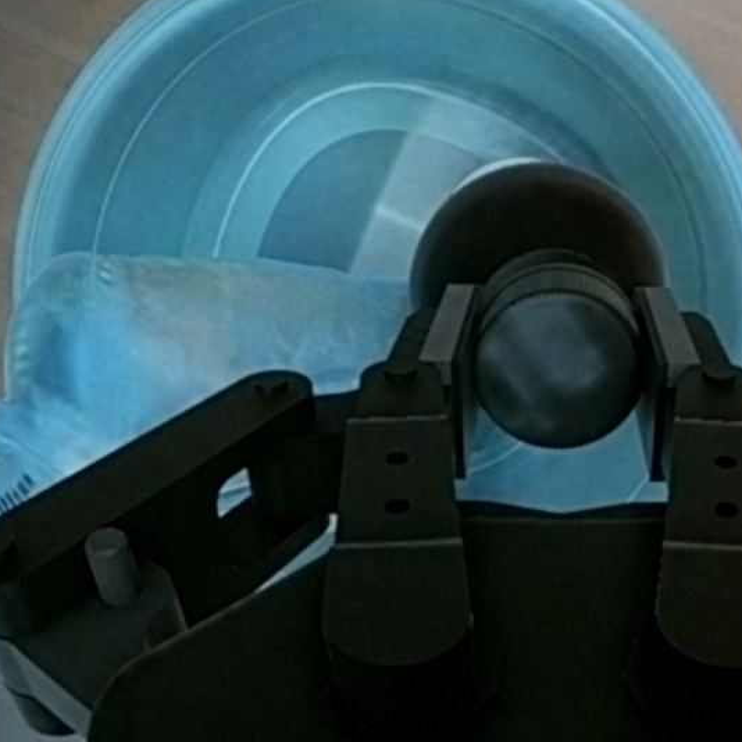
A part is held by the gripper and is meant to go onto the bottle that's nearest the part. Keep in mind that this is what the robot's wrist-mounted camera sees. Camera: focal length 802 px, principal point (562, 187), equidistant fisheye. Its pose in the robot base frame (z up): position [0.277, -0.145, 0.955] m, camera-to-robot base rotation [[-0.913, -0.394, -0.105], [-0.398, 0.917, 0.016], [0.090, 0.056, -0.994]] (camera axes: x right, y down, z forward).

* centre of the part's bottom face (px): (558, 341)
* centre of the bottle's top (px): (551, 327)
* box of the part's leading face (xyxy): [478, 263, 639, 414]
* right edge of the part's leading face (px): (639, 341)
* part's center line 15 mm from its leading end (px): (558, 369)
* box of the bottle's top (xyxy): [473, 250, 629, 401]
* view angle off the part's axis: 19°
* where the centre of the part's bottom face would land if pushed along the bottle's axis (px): (554, 328)
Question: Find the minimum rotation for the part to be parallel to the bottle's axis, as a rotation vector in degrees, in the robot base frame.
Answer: [6, -3, 0]
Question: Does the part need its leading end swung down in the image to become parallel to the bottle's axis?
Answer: yes
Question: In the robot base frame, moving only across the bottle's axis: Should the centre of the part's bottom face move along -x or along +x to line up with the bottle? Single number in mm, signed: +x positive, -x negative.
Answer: 0.5
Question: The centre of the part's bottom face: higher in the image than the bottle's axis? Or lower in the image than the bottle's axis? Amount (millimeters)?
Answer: lower, 0.1 mm
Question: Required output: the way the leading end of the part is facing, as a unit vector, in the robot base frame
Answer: [-0.05, -0.11, -0.99]
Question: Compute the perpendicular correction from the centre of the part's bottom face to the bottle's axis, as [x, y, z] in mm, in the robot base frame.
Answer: [0.5, 0.1, 0.0]
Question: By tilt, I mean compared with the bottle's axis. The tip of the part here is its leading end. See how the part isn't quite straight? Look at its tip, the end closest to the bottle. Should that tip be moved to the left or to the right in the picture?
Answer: Left
